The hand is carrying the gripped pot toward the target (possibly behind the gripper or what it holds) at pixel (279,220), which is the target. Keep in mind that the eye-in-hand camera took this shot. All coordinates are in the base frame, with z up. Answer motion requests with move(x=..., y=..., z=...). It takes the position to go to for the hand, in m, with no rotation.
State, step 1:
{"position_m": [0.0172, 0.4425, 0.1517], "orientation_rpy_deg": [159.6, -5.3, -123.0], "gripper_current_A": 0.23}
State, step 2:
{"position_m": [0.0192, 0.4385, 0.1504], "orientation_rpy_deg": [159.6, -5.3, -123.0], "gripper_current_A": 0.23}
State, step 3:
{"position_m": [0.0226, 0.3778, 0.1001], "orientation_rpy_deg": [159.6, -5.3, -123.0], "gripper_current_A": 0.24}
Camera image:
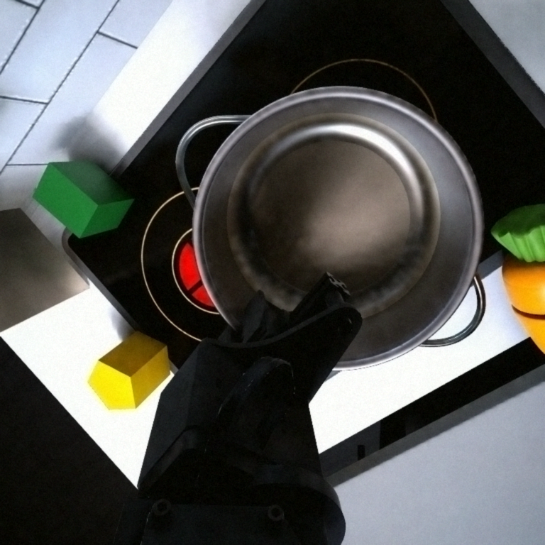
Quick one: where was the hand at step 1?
[0.0172, 0.4425, 0.1517]
